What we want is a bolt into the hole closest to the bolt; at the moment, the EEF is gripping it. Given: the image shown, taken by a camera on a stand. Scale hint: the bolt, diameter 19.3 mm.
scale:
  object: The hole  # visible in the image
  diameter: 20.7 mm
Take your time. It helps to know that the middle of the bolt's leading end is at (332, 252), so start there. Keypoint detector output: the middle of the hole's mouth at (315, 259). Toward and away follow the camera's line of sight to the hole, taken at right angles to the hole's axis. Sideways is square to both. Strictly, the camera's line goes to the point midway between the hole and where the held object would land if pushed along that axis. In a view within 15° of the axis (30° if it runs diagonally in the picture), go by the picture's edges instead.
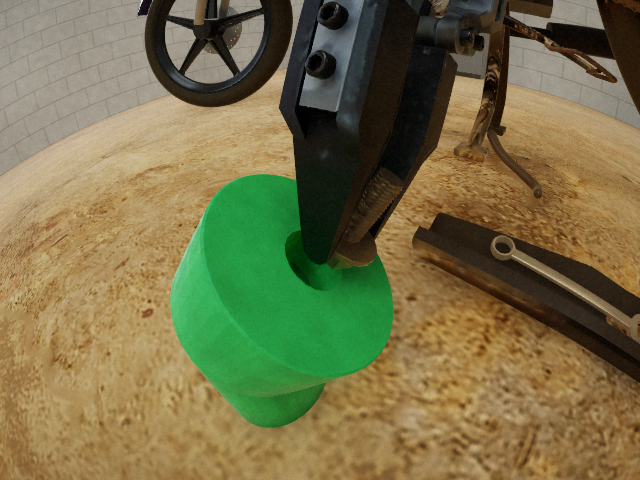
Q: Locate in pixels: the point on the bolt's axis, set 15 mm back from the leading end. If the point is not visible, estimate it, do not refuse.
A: (362, 215)
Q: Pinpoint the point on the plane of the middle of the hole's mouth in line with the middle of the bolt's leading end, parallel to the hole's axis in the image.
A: (318, 264)
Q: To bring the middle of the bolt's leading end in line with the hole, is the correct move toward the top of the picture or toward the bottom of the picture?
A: up
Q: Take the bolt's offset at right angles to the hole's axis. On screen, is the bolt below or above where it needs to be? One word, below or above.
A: below
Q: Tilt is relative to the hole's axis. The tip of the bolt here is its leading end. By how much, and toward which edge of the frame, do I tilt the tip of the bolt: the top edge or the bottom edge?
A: 9° toward the top edge
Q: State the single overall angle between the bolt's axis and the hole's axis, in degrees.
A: 9
